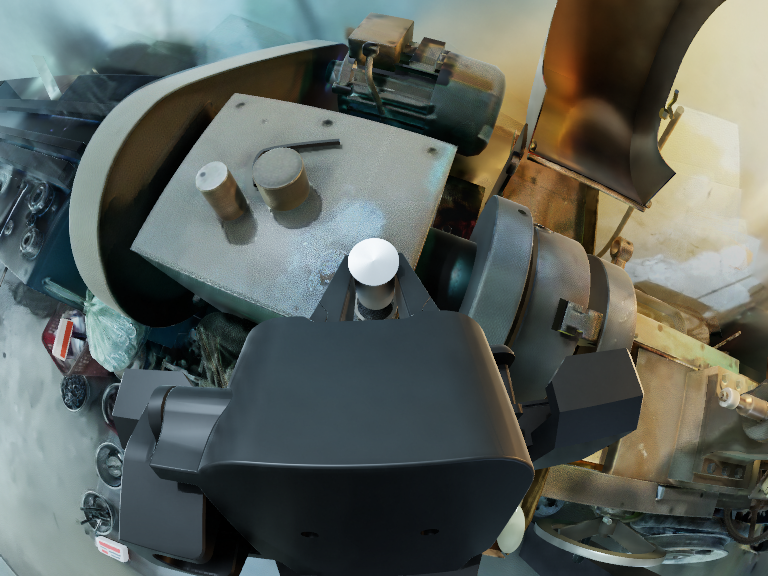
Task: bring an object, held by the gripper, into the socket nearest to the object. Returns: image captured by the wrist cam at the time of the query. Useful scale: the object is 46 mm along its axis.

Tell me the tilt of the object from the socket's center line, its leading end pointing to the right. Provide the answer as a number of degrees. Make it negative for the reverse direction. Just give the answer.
+1
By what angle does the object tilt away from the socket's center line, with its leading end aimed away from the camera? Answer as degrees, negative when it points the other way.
0
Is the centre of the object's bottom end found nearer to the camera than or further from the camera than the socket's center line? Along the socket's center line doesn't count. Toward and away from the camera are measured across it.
Further
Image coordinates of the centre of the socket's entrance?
(375, 303)
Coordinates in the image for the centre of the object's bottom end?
(375, 292)
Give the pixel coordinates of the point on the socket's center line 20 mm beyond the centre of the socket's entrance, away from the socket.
(375, 292)
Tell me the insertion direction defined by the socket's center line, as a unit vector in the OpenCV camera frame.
[-0.02, 0.31, 0.95]
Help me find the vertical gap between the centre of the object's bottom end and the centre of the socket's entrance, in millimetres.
3.3 mm
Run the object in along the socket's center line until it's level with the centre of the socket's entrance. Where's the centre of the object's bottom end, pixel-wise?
(375, 294)
